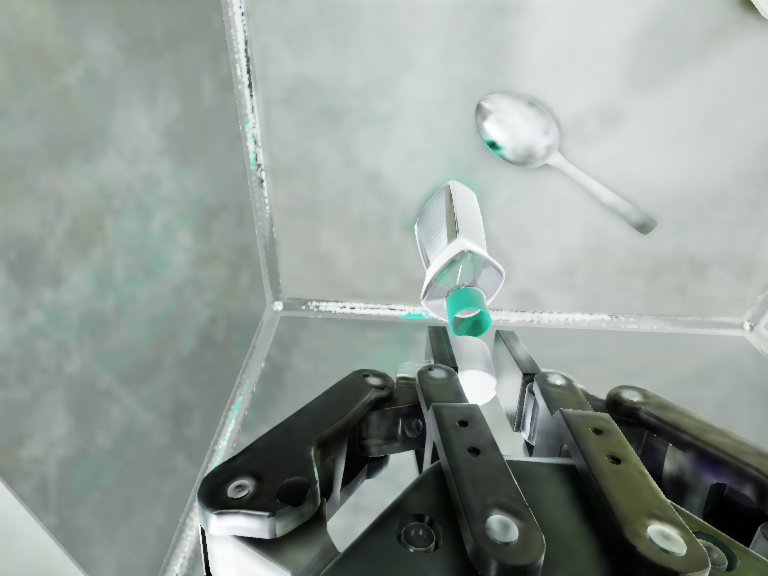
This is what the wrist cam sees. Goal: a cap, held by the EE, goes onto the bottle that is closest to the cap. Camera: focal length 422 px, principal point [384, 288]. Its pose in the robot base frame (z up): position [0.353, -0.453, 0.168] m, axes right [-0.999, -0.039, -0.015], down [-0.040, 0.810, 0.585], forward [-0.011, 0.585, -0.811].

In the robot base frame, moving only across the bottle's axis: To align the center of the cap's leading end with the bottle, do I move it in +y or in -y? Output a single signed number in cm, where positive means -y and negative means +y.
-0.5

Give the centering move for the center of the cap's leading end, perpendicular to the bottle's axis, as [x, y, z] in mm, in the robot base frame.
[-8.8, 5.5, 0.0]

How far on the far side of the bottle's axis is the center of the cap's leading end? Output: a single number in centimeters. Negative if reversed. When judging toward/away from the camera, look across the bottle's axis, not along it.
-0.8

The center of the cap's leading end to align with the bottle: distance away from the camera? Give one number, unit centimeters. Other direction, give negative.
0.8

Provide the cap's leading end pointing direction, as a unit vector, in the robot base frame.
[0.02, -0.03, -1.00]

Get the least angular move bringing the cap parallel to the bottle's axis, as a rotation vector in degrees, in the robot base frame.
[2, 1, 0]

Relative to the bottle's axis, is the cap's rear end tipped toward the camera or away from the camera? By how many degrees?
away, 2 deg

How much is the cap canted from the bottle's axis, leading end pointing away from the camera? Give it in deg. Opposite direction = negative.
-2

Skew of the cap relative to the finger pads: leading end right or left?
left
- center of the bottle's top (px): [470, 323]
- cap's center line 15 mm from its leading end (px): [466, 384]
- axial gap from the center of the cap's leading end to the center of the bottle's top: 2.7 cm
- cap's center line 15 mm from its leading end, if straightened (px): [466, 383]
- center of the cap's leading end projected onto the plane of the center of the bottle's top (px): [453, 314]
